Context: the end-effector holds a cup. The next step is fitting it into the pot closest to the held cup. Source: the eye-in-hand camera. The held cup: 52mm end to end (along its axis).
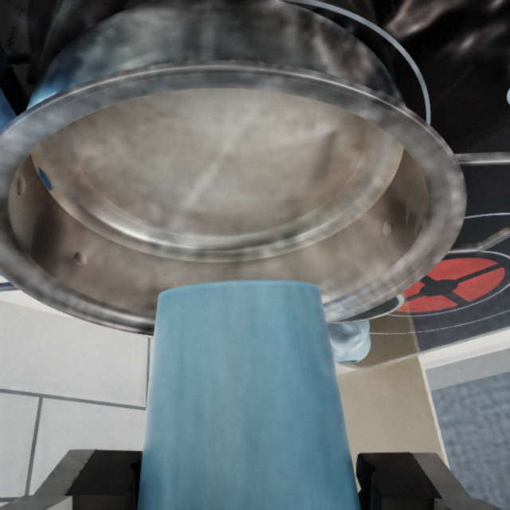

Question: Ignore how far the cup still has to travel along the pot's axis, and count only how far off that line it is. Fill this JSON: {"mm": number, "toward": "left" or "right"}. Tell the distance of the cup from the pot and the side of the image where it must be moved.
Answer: {"mm": 3.9, "toward": "left"}
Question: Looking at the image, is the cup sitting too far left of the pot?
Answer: No
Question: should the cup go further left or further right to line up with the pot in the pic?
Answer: further left
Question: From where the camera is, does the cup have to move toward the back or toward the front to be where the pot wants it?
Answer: back
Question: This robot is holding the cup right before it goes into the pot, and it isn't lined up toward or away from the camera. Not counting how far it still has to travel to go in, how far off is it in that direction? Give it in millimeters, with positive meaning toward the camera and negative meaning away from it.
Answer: +4.2 mm
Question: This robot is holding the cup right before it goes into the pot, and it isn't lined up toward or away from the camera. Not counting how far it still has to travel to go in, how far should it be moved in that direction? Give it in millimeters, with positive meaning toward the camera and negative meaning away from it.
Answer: -4.2 mm
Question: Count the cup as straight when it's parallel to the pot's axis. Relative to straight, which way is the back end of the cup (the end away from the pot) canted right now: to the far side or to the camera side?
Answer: Far side
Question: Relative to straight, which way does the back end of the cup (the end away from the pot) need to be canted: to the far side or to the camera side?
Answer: Camera side
